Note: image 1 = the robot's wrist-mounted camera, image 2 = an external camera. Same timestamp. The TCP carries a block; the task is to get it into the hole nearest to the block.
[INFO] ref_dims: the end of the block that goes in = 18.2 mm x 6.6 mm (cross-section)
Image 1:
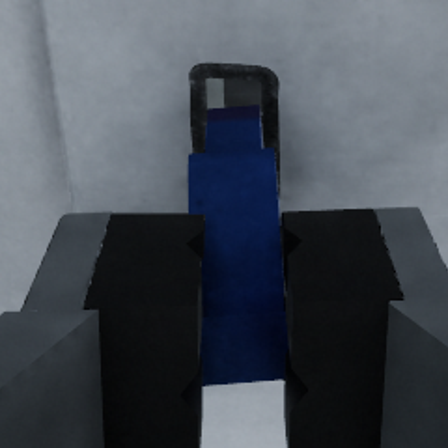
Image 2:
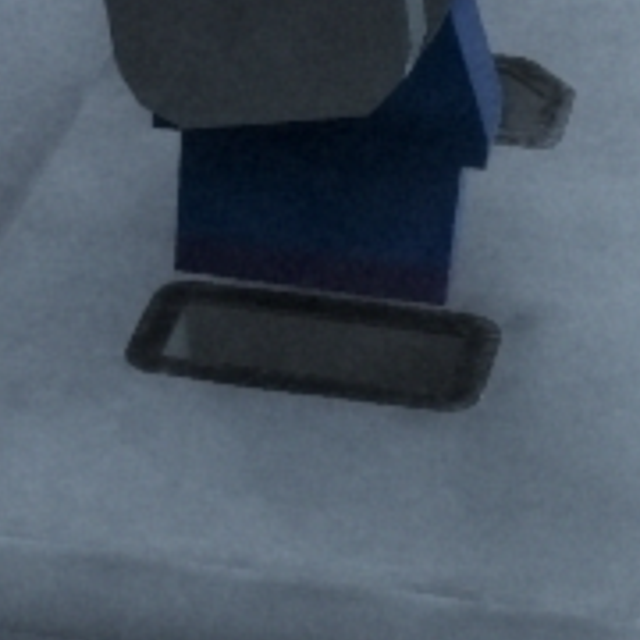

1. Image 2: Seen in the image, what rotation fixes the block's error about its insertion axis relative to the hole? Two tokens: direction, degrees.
clockwise 3
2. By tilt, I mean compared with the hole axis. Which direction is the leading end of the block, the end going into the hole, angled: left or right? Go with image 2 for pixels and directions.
left
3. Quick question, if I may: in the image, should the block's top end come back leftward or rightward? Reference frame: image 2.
It should come back 4° leftward.
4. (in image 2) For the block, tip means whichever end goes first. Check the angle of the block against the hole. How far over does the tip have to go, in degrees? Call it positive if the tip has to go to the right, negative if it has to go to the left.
+4°
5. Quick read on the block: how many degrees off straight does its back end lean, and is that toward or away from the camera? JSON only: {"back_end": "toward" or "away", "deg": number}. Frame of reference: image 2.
{"back_end": "away", "deg": 9}
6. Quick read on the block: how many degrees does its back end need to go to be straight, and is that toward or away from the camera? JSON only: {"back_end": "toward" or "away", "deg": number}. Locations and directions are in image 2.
{"back_end": "toward", "deg": 9}
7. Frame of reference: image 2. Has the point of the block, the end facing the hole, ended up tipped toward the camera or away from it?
Toward the camera
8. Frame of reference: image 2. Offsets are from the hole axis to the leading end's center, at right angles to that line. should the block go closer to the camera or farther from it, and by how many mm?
closer to the camera, 1.5 mm
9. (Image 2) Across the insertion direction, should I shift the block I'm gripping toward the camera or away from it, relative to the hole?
I should shift it toward the camera.
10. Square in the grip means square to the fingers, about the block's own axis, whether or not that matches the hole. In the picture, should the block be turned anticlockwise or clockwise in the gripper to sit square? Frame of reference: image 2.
clockwise
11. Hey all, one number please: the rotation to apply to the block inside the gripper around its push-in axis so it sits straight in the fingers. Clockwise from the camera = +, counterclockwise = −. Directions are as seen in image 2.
6°
